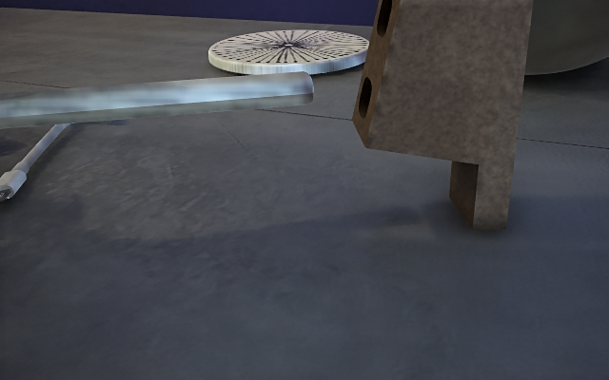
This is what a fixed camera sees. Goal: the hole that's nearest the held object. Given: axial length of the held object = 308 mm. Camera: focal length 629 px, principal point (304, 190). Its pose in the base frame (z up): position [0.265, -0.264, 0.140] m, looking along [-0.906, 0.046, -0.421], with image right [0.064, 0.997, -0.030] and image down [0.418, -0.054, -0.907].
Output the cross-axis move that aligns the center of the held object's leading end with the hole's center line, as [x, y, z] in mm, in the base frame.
[5.3, 0.3, 0.8]
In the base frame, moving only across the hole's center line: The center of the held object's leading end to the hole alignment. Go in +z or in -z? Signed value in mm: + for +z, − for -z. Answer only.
0.8
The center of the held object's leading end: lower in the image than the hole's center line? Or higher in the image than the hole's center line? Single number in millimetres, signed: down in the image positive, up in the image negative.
-0.5
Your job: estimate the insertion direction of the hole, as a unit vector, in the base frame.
[-0.03, 0.98, -0.21]
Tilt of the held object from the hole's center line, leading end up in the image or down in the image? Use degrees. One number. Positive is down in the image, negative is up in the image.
-14
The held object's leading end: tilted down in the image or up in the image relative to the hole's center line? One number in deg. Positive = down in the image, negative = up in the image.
-14
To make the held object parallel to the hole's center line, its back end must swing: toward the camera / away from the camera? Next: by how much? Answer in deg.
away, 5 degrees
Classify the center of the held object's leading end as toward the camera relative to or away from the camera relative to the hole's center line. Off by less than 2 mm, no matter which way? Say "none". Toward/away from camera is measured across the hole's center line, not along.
away
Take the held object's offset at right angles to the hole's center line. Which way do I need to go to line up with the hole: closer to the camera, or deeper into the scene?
Closer to the camera.
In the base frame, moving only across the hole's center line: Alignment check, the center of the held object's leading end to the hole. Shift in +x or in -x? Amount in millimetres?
+x, 5.3 mm
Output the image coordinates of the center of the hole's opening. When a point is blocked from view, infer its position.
(364, 97)
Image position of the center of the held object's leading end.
(310, 87)
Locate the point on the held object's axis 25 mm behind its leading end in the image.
(226, 96)
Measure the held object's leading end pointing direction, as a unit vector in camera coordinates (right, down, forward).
[0.97, -0.13, 0.20]
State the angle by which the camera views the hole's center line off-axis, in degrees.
77 degrees
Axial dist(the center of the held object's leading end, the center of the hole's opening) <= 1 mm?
no
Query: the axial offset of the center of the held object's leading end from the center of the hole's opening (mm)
15.6 mm
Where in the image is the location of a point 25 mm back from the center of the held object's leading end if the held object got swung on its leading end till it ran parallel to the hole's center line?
(226, 74)
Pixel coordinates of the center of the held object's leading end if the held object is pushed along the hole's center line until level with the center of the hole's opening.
(361, 95)
